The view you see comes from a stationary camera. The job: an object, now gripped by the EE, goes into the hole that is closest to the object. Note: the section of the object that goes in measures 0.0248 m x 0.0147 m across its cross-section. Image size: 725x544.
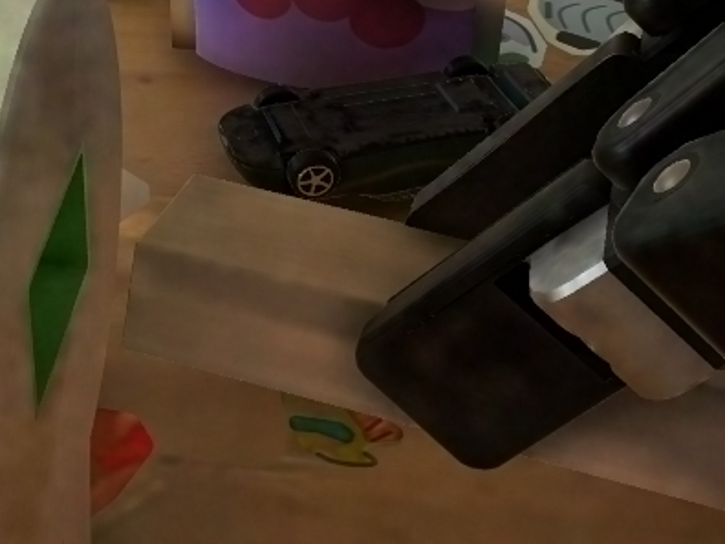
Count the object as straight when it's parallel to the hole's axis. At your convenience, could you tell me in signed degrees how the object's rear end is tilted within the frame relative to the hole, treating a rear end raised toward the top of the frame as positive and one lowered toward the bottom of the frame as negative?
-9°
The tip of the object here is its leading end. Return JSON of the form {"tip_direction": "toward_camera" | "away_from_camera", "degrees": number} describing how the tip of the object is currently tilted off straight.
{"tip_direction": "away_from_camera", "degrees": 4}
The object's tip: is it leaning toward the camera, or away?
away
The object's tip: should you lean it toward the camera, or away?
toward
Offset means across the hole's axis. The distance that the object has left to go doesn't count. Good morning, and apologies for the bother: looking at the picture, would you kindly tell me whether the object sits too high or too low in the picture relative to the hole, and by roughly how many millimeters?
Too high, by 3.7 mm
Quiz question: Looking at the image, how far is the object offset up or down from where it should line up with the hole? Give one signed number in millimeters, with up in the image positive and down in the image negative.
+3.7 mm
